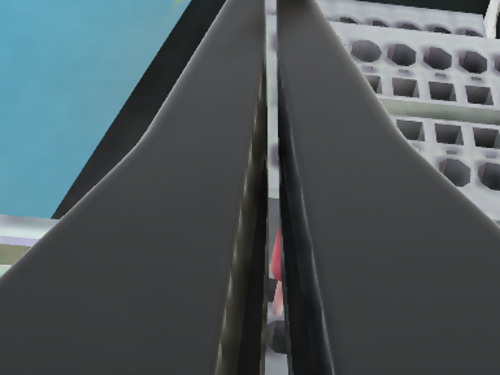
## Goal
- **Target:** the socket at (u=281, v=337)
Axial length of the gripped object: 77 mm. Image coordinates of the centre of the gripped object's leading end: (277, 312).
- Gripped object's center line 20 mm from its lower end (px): (273, 208)
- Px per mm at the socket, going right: 8.5
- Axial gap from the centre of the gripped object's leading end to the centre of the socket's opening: 1 mm
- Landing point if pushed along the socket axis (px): (276, 319)
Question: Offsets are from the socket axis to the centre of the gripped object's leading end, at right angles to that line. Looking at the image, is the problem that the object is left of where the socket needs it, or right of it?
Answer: It's left of it.
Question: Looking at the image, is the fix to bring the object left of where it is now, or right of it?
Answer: The fix is to bring it right.
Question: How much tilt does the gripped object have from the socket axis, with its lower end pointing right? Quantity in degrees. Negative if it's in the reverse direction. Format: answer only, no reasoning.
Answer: +8
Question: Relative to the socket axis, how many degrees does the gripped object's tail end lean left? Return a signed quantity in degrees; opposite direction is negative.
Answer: +8
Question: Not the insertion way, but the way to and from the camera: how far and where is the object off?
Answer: 2 mm too far from the camera
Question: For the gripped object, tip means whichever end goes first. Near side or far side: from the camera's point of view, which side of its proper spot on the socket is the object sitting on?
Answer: Far side
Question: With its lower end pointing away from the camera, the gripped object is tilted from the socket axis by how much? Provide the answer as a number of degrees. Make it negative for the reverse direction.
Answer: +6
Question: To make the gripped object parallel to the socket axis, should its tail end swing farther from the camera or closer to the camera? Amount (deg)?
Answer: 6° farther
